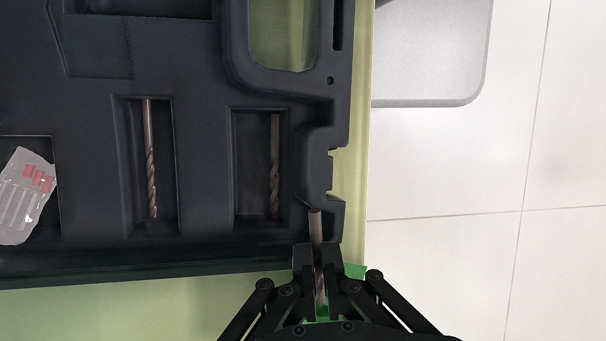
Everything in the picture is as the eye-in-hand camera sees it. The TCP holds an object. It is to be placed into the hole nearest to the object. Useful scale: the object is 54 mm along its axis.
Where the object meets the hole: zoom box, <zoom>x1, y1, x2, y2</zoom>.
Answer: <zoom>270, 241, 370, 341</zoom>
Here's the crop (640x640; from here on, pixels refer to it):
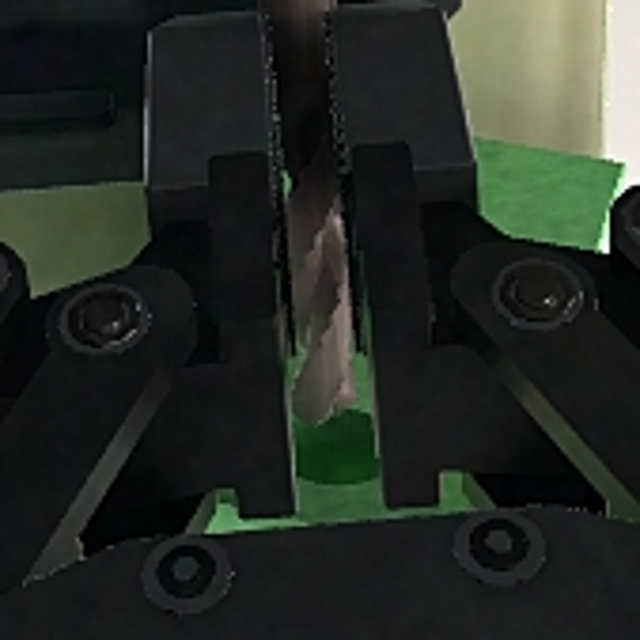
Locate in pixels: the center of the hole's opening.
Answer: [333, 444]
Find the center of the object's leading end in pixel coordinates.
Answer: [325, 417]
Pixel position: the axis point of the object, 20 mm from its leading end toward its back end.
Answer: [311, 204]
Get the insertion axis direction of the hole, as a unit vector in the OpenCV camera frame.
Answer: [-0.03, 0.97, 0.22]
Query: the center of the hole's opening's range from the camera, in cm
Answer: 20.0 cm
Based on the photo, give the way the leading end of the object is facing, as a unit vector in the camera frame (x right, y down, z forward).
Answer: [0.07, 0.93, 0.36]
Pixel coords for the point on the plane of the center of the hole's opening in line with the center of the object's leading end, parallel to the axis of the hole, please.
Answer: [323, 446]
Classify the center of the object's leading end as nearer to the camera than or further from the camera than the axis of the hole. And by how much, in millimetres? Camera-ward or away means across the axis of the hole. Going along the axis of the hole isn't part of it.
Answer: 0 mm
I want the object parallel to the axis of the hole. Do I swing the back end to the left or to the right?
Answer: right
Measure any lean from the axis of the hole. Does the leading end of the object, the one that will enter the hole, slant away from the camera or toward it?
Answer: away
